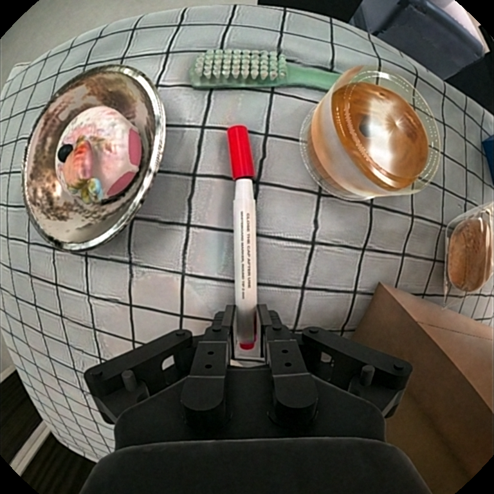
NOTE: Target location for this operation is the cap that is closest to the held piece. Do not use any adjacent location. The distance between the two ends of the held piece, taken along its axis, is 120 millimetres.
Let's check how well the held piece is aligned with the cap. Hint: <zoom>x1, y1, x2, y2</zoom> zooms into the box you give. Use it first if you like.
<zoom>180, 140, 280, 240</zoom>
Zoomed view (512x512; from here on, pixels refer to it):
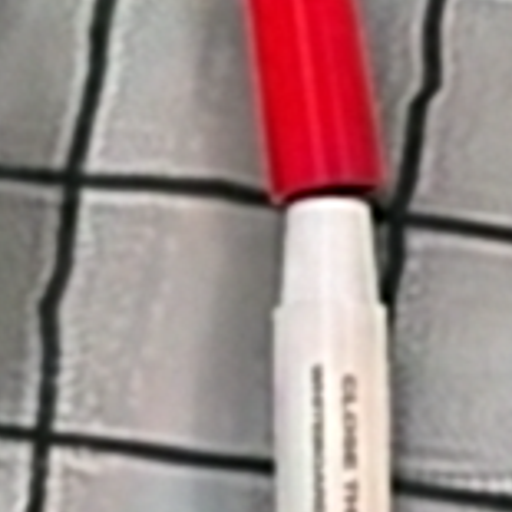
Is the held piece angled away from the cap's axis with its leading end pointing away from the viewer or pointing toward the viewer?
Away
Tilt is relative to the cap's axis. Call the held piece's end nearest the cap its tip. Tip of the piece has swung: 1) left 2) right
2
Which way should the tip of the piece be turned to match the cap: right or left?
Left
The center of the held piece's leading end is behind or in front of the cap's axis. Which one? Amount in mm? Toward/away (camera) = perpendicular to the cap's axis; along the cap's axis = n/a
Hard to tell from this view: somewhere between 5.0 mm in front and 9.0 mm behind. A closer look or another angle would help.
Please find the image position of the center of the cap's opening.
(329, 193)
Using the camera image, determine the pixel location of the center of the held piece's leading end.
(328, 207)
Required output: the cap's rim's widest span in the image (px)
99
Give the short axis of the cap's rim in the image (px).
14
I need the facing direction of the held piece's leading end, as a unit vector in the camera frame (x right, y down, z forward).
[-0.02, -1.00, -0.04]
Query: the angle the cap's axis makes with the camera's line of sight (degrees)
82
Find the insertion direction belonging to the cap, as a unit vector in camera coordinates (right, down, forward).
[-0.14, -0.98, -0.16]
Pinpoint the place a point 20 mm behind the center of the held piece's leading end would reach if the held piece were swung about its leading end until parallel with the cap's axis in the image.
(349, 353)
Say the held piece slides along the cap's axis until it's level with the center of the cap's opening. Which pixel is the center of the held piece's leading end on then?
(326, 192)
